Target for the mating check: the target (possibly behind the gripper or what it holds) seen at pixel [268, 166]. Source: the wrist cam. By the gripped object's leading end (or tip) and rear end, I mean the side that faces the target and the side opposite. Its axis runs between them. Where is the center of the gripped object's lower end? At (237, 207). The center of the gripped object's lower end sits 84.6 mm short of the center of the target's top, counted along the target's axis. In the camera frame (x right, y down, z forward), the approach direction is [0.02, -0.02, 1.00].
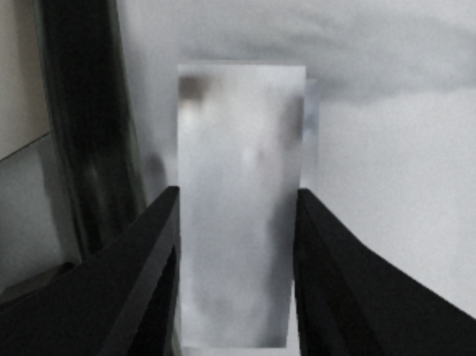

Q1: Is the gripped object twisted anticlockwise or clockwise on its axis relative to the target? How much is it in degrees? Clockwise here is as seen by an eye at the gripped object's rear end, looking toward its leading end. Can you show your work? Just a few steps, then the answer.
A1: Across its leading end, its midline runs from (183, 206) to (291, 208)
Matched to the target, that would run from (183, 207) to (291, 207)
So it's rolled about 1° clockwise
So: 1 degree clockwise
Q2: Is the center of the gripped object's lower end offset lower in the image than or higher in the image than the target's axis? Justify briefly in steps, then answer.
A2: Leading end at (237, 207), target at (268, 166)
Gap along the axis ≈ 84.6 mm
Pushed straight on, it lands at (235, 147)
Its miss has a component of 19.6 px toward the top of the picture
Scale that way ≈ 2.18 px/mm
Offset = 19.6 / 2.18 = 9.0 mm
So: Higher
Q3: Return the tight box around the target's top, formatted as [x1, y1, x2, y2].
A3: [216, 79, 320, 246]
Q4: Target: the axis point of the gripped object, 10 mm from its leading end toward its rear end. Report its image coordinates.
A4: (237, 223)
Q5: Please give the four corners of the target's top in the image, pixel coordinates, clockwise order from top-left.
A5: (216, 80), (320, 79), (315, 244), (217, 246)
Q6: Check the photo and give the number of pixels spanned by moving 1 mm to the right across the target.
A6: 2.2
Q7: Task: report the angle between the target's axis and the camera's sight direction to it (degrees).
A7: 14
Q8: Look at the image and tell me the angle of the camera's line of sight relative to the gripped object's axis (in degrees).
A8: 24
